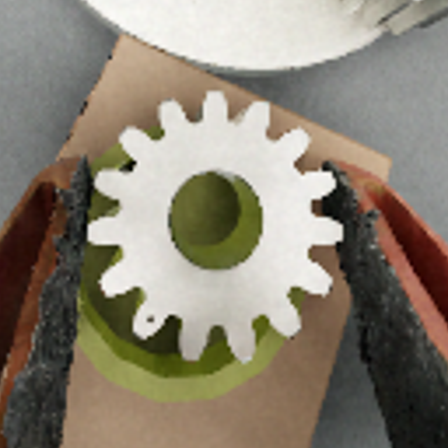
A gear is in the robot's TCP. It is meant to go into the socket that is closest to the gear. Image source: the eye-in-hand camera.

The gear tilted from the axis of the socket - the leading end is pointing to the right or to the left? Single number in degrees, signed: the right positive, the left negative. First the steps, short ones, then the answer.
Leading end at [204, 207]
20 mm back along its center line: [213, 216]
If it were straight, that would be at [223, 209]
The difference has a component of 10.1 px to the left
At about 5.69 px/mm, that's 10.1 / 5.69 = 1.8 mm
Its back end leans asin(1.8 / 20) = 5° that way, so its leading end points to the right
=> 5

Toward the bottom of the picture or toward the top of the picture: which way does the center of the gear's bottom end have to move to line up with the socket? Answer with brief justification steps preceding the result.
Leading end at [204, 207], socket at [185, 251]
Gap along the axis ≈ 2.8 mm
Pushed straight in, it lands at [202, 207]
Its miss has a component of 44.1 px toward the top of the picture
Scale that way ≈ 5.04 px/mm
Offset = 44.1 / 5.04 = 8.8 mm
=> down

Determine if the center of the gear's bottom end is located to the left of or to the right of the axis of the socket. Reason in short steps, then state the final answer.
Leading end at [204, 207], socket at [185, 251]
Gap along the axis ≈ 2.8 mm
Pushed straight in, it lands at [202, 207]
Its miss has a component of 17.1 px to the right
Scale that way ≈ 4.67 px/mm
Offset = 17.1 / 4.67 = 3.7 mm
=> right

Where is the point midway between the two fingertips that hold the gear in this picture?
[207, 186]

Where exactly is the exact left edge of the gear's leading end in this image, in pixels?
[103, 207]

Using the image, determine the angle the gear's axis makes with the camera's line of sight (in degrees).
6°

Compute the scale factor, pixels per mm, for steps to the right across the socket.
4.7

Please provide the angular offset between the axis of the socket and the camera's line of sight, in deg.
9°
